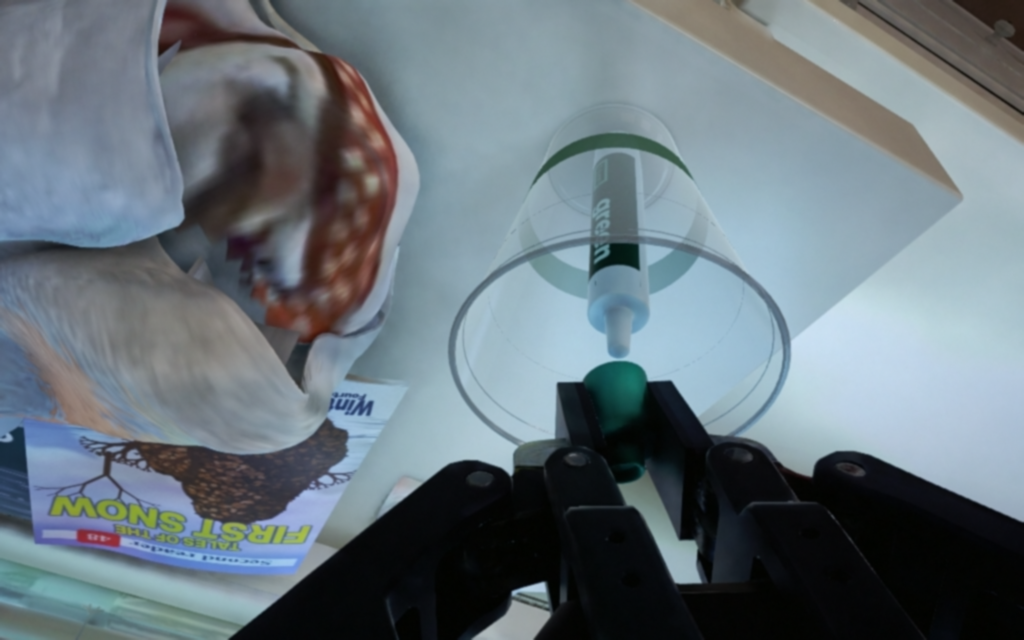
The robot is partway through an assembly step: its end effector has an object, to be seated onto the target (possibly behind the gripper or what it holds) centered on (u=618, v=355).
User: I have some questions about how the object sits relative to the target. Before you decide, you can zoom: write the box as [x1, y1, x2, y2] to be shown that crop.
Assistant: [530, 310, 700, 480]
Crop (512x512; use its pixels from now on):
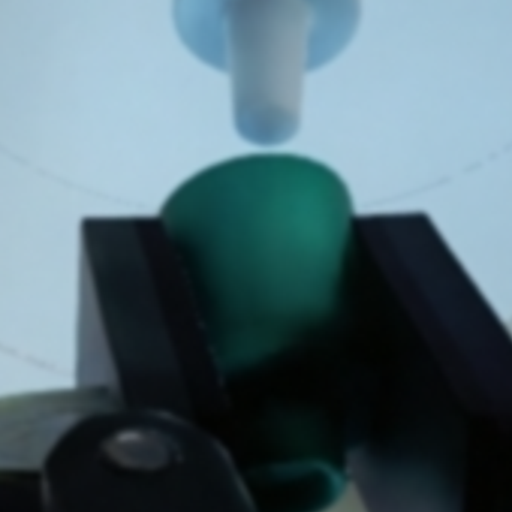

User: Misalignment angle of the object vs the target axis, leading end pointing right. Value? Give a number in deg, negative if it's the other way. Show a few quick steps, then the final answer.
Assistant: Leading end at (250, 212)
20 mm back along its center line: (273, 409)
If it were straight, that would be at (253, 401)
The difference has a component of 20.4 px right
At about 12.64 px/mm, that's 20.4 / 12.64 = 1.6 mm
Its tail end leans asin(1.6 / 20) = 5° that way, so its leading end points left
Answer: -5

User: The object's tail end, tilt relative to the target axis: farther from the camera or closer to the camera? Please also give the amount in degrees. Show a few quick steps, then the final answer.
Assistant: Leading end at (250, 212)
20 mm back along its center line: (273, 409)
If it were straight, that would be at (253, 401)
The difference has a component of 9.4 px farther from the camera
At about 7.47 px/mm, that's 9.4 / 7.47 = 1.3 mm
Its tail end leans asin(1.3 / 20) = 4° that way, so its leading end points closer to the camera
Answer: Farther, 4°
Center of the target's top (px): (267, 135)
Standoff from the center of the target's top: 8.3 mm
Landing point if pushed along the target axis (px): (249, 143)
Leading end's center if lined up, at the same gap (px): (269, 205)
